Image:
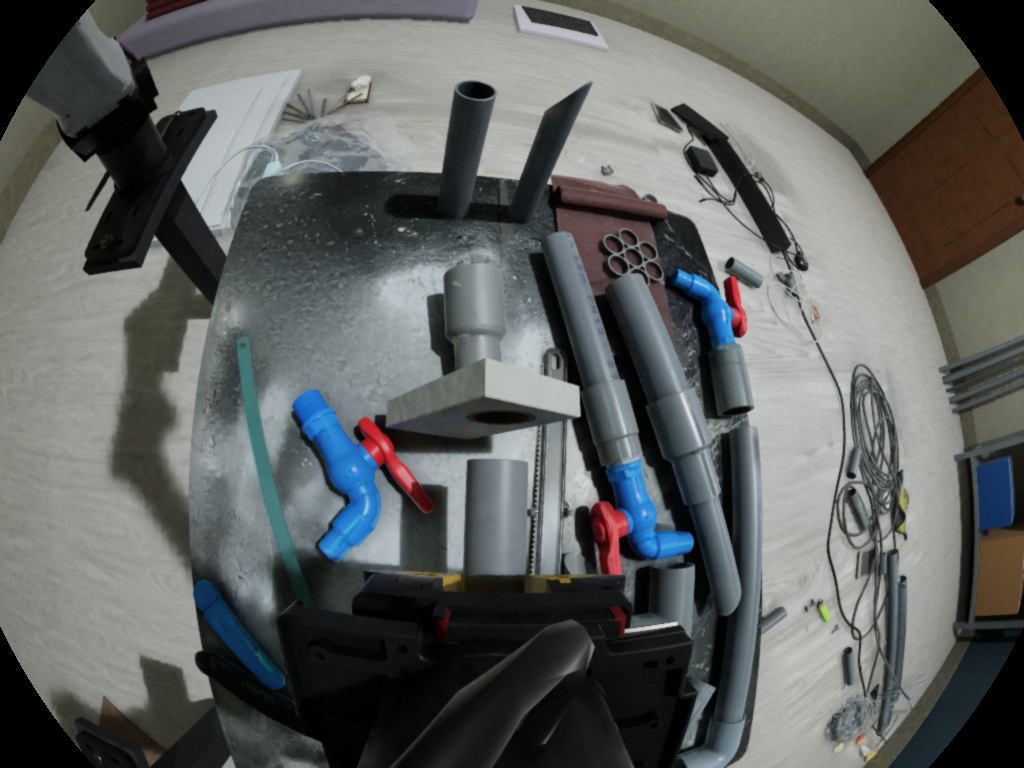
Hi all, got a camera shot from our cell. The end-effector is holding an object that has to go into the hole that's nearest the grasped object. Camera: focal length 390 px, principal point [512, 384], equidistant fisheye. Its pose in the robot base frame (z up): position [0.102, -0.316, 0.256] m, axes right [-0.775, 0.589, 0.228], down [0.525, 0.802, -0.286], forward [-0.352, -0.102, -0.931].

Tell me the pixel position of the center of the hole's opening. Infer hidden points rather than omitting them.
[501, 418]
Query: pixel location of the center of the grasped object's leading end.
[497, 461]
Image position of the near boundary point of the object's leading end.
[497, 458]
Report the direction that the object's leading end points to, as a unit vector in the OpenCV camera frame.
[0.03, -0.96, 0.28]
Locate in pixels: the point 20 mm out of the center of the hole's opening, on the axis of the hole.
[500, 458]
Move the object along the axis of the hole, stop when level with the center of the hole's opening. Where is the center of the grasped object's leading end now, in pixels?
[498, 412]
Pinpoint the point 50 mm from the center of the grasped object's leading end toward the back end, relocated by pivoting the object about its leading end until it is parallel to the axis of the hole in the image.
[497, 572]
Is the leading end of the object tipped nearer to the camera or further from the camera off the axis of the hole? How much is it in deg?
Nearer, 1°
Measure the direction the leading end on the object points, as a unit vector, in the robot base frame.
[-0.62, -0.78, 0.03]
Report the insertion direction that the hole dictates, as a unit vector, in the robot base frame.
[-0.60, -0.80, 0.00]
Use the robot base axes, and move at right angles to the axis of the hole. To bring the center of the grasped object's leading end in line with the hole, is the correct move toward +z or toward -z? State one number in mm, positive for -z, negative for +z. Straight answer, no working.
12.1
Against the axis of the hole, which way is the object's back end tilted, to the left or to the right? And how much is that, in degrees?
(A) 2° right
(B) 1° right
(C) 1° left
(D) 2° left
D
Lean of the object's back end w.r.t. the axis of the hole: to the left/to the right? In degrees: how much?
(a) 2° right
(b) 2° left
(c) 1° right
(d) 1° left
b
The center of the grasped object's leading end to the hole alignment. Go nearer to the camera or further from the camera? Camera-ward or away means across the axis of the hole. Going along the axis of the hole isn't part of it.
Further
